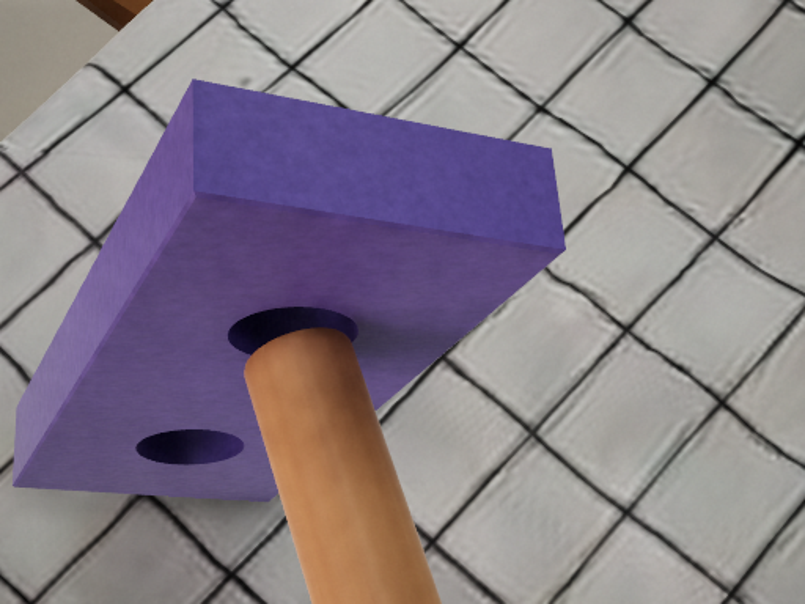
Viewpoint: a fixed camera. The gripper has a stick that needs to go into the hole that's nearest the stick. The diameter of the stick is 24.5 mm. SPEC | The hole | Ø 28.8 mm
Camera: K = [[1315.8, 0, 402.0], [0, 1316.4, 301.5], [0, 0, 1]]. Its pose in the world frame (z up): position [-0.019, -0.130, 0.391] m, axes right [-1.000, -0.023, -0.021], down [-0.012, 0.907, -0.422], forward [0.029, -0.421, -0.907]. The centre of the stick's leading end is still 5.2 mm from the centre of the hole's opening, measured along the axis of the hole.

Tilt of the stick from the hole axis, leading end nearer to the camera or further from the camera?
further
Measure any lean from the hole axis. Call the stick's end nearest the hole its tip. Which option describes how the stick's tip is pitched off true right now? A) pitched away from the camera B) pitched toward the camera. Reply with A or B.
A
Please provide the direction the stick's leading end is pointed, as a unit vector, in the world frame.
[0.33, -0.94, -0.07]
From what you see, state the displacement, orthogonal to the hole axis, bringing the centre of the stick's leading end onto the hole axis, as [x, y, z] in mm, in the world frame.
[0.6, 0.1, -0.1]
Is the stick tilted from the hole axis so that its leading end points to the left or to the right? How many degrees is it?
14° left
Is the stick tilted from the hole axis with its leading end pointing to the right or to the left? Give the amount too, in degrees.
14° left
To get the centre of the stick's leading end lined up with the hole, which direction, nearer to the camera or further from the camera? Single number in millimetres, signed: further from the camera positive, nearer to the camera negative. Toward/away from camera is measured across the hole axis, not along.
0
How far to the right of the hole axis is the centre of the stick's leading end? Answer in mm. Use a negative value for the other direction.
1
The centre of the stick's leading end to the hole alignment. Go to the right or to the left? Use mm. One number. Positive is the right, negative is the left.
-1
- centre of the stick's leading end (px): (296, 355)
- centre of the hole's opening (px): (293, 334)
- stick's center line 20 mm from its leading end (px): (322, 435)
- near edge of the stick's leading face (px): (294, 328)
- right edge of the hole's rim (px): (358, 331)
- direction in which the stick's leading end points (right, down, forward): [-0.31, -0.83, 0.47]
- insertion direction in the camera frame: [-0.07, -0.90, 0.42]
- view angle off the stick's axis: 63°
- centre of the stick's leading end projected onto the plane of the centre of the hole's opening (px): (295, 334)
